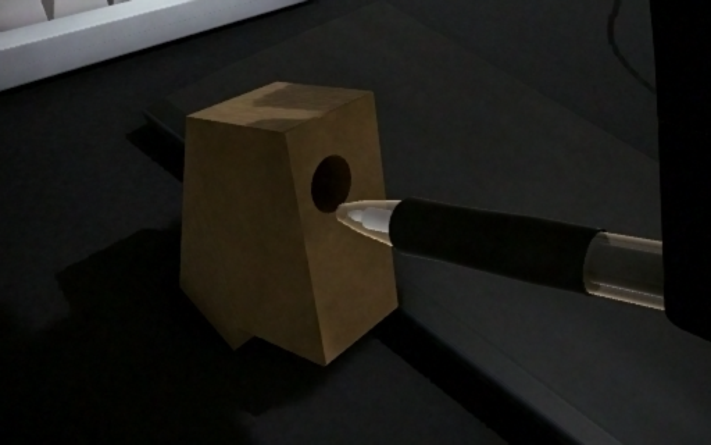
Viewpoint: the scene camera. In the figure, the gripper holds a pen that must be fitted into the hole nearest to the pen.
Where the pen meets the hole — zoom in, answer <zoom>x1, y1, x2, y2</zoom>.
<zoom>180, 80, 490, 390</zoom>
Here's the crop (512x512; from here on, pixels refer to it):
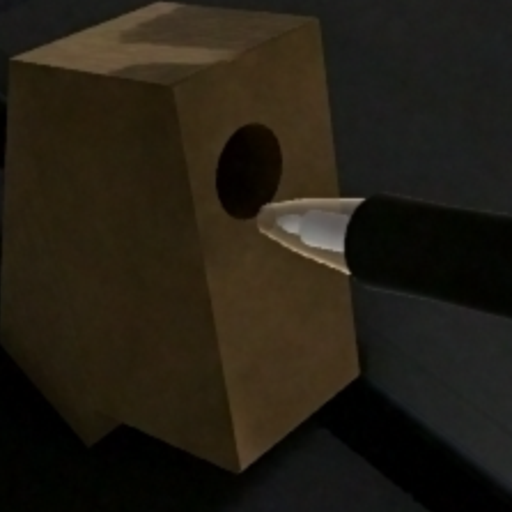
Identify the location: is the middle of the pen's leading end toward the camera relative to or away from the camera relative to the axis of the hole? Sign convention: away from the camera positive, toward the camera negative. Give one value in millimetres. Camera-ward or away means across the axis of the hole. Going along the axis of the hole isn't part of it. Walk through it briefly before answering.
Leading end at [266, 218], hole at [250, 171]
Gap along the axis ≈ 6.0 mm
Pushed straight in, it lands at [231, 209]
Its miss has a component of 9.1 px toward the camera
Scale that way ≈ 5.04 px/mm
Offset = 9.1 / 5.04 = 1.8 mm
Answer: -1.8
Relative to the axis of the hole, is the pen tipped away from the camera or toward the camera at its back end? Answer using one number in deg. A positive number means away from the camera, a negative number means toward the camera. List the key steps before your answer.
If it were straight, the pen would be seen about 50° from end-on
It's seen about 48° from end-on
Its back end leans 50 - 48 = 2° toward the camera, so its leading end points away from the camera
Answer: -2
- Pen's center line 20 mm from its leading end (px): [392, 243]
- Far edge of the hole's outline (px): [280, 179]
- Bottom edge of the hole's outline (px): [238, 219]
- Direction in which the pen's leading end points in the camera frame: [-0.74, -0.15, 0.66]
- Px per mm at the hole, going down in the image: 7.6
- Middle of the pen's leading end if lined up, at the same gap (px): [284, 179]
